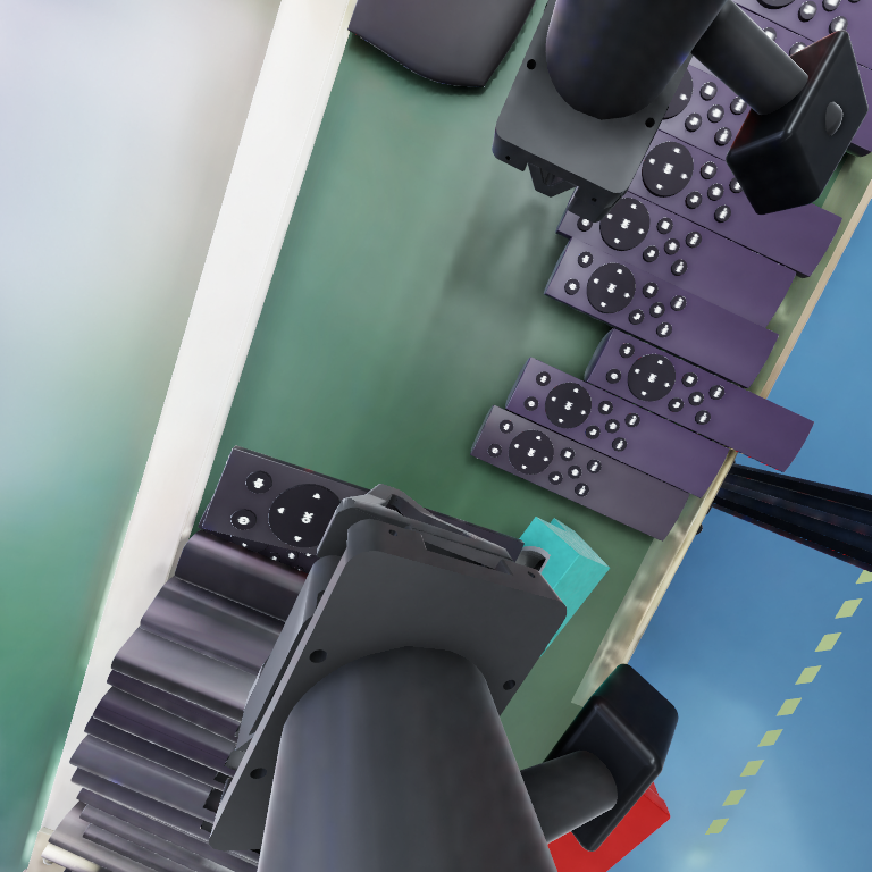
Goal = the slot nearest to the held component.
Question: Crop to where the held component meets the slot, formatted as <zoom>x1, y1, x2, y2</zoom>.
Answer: <zoom>270, 330, 690, 750</zoom>
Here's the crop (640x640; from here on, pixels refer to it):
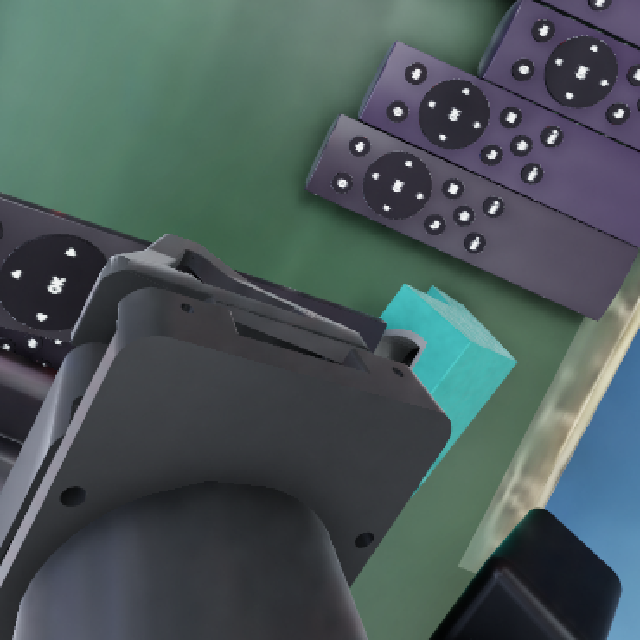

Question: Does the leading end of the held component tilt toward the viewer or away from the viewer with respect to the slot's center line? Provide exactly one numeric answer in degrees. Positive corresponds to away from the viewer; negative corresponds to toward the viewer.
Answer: -16

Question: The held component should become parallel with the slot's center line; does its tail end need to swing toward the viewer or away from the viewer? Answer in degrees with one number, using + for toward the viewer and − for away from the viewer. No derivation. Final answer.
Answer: 16

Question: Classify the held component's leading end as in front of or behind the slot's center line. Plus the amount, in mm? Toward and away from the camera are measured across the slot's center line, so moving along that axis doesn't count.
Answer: 4 mm behind

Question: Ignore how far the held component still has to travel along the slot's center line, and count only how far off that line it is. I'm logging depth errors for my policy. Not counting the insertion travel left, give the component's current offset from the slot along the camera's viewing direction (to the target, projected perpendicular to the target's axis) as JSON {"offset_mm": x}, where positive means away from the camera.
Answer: {"offset_mm": 4}
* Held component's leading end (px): (356, 356)
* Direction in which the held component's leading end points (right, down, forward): [0.86, 0.37, 0.35]
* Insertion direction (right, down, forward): [0.71, 0.41, 0.58]
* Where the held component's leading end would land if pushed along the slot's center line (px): (368, 360)

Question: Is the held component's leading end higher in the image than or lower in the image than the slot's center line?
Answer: Higher
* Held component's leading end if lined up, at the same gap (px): (361, 373)
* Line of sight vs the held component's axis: 52°
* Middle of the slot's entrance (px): (374, 377)
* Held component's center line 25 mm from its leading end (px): (307, 342)
